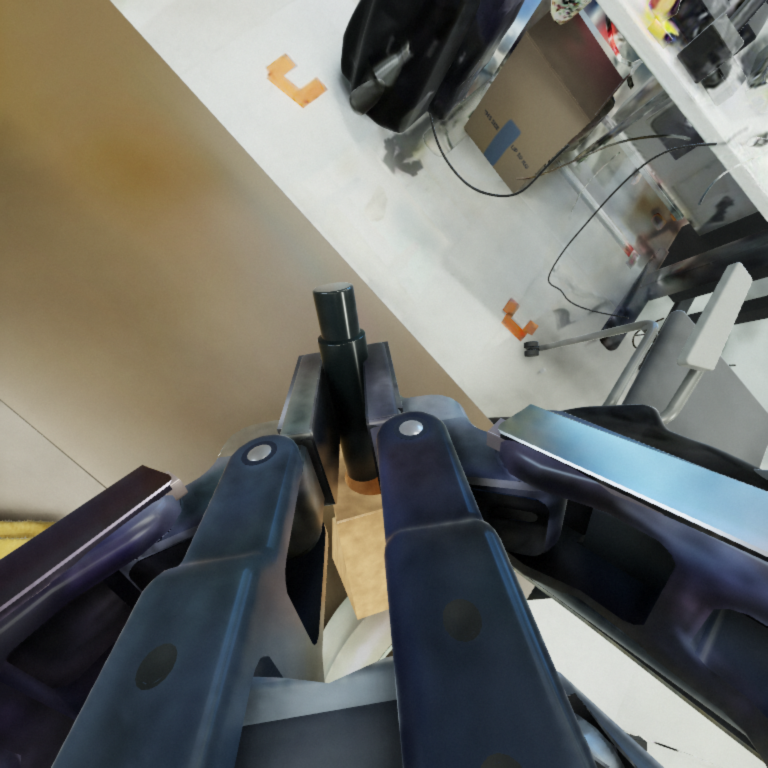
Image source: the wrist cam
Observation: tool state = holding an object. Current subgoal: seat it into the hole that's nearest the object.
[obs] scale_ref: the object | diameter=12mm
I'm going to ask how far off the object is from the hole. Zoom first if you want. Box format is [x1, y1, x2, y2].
[250, 280, 490, 520]
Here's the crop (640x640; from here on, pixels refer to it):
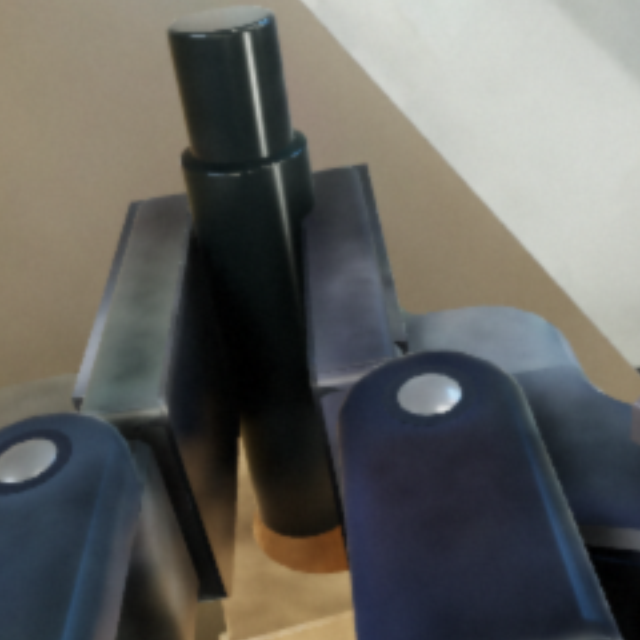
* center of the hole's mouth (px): (329, 514)
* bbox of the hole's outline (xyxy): [252, 463, 406, 573]
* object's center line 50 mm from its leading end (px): (232, 89)
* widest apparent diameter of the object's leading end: 102 px
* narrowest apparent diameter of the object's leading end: 71 px
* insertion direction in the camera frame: [0.08, 0.87, 0.48]
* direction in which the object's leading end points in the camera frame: [0.11, 0.86, 0.49]
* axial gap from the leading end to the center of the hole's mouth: 0.9 mm
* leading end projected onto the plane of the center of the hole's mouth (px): (308, 507)
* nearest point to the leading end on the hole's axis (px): (328, 508)

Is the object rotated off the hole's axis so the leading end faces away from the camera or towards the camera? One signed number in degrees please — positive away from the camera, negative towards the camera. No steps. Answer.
1

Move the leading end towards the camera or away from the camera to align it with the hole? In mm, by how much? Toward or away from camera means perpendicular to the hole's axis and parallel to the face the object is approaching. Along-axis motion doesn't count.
towards, 1.7 mm
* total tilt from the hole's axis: 2°
